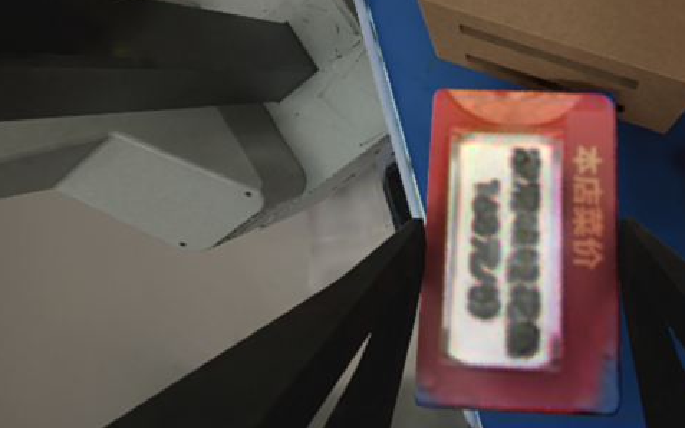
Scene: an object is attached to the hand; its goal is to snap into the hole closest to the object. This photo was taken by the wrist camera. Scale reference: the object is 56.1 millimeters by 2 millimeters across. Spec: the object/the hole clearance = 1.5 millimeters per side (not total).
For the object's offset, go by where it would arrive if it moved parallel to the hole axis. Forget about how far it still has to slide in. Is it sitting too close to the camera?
No
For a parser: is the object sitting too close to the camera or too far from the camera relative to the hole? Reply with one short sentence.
It is too far from the camera.
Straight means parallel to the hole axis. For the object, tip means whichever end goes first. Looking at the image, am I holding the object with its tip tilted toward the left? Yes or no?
Yes
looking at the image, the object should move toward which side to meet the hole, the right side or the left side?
the right side
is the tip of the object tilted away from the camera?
no
